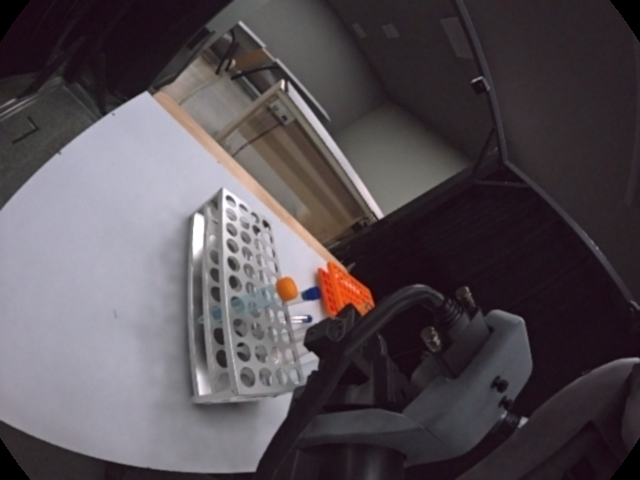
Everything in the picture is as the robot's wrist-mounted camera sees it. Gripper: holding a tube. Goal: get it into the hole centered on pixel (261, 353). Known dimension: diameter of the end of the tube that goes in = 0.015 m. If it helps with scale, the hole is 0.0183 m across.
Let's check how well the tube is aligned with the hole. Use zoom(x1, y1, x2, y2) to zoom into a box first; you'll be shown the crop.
zoom(230, 310, 330, 410)
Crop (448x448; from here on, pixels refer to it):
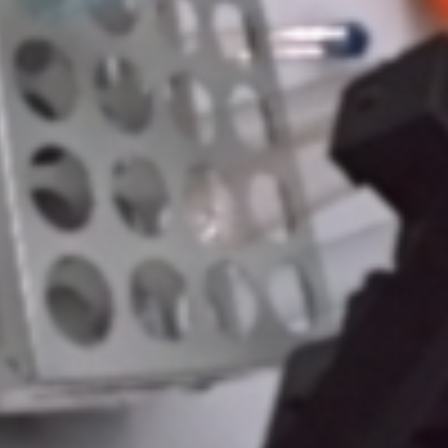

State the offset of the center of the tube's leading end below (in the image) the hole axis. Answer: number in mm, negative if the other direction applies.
+9.3

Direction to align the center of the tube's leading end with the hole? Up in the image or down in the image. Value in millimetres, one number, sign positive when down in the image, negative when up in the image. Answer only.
-9.3

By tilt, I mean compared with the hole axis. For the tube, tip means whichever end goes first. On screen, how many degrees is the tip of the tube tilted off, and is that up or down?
7°, down

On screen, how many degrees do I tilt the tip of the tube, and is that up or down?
7°, up

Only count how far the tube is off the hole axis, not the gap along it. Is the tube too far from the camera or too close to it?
Too close to the camera, by 6.5 mm.

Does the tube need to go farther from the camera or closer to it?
Farther from the camera, by 6.5 mm.

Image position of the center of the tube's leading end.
[197, 225]

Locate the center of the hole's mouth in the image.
[141, 196]

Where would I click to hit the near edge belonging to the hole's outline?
[113, 204]

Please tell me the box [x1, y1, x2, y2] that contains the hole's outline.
[110, 155, 170, 237]

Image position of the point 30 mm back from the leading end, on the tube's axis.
[313, 169]

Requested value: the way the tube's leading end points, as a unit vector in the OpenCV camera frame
[-0.80, 0.55, 0.23]

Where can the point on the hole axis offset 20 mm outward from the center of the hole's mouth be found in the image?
[211, 173]

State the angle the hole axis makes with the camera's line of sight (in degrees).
49°

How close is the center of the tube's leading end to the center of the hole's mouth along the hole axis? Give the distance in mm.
17.1 mm

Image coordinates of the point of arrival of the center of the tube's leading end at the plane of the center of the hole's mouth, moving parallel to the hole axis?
[136, 243]

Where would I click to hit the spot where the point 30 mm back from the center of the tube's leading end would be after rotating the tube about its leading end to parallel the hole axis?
[316, 187]
